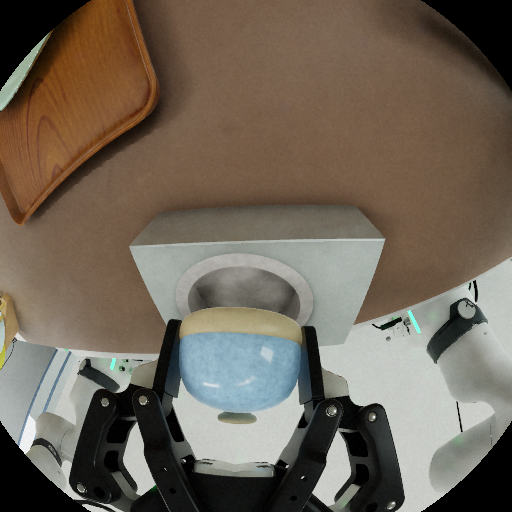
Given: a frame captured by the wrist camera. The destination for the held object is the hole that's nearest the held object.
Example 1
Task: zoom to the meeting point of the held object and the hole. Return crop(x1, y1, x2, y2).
crop(70, 170, 330, 430)
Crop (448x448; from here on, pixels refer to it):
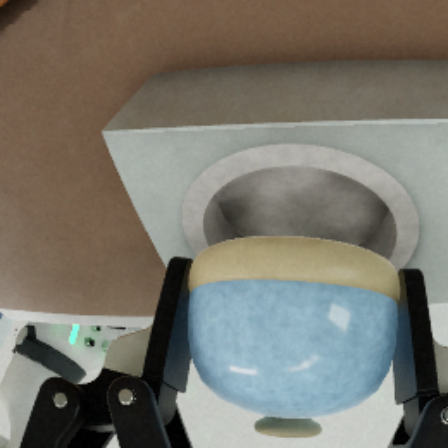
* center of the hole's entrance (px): (298, 242)
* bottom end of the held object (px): (295, 272)
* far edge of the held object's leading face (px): (292, 296)
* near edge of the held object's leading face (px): (299, 233)
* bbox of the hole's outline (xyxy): [202, 165, 396, 294]
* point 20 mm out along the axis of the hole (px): (294, 292)
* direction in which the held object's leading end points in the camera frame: [0.02, -0.79, 0.61]
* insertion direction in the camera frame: [0.02, -0.58, 0.82]
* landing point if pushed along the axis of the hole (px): (297, 243)
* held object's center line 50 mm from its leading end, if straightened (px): (282, 430)
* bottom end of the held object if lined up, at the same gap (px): (296, 272)
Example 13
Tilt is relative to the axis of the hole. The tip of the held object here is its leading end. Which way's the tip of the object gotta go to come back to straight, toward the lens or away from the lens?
Away
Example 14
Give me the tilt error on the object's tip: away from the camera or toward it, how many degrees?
Toward the camera, 17.2°
